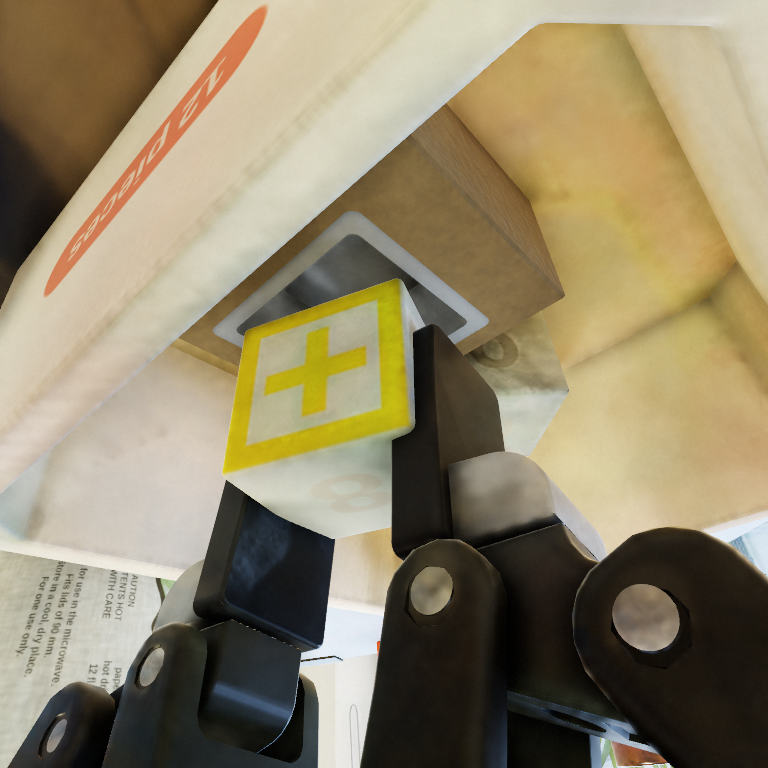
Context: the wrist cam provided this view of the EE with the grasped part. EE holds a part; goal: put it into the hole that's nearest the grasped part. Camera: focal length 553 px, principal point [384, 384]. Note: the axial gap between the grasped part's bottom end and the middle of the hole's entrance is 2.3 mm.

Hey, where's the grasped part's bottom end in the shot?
[354, 353]
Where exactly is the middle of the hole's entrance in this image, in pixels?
[353, 326]
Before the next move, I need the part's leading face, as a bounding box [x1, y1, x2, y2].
[241, 273, 452, 413]
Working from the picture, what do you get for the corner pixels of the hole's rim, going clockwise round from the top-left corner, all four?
[232, 330], [352, 230], [470, 323], [354, 394]
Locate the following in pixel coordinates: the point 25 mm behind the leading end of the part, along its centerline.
[357, 474]
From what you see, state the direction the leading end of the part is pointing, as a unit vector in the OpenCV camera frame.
[-0.05, -0.80, 0.60]
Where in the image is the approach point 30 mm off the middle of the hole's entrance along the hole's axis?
[364, 477]
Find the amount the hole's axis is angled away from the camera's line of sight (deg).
49°
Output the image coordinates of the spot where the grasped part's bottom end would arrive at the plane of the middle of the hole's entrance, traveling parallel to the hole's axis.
[353, 344]
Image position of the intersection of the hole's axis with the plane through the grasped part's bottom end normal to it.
[354, 336]
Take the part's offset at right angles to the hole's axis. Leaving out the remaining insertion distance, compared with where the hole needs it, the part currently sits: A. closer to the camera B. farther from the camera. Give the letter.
B
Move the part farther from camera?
No
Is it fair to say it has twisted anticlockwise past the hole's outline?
No
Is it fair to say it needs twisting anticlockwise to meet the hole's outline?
Yes
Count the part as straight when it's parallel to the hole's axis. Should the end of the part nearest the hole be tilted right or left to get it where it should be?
left
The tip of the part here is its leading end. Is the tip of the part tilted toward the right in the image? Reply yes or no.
yes
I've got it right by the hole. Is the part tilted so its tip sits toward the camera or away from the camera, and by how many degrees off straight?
Tip away from the camera, 2°
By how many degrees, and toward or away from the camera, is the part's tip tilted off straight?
2 degrees, away from the camera.
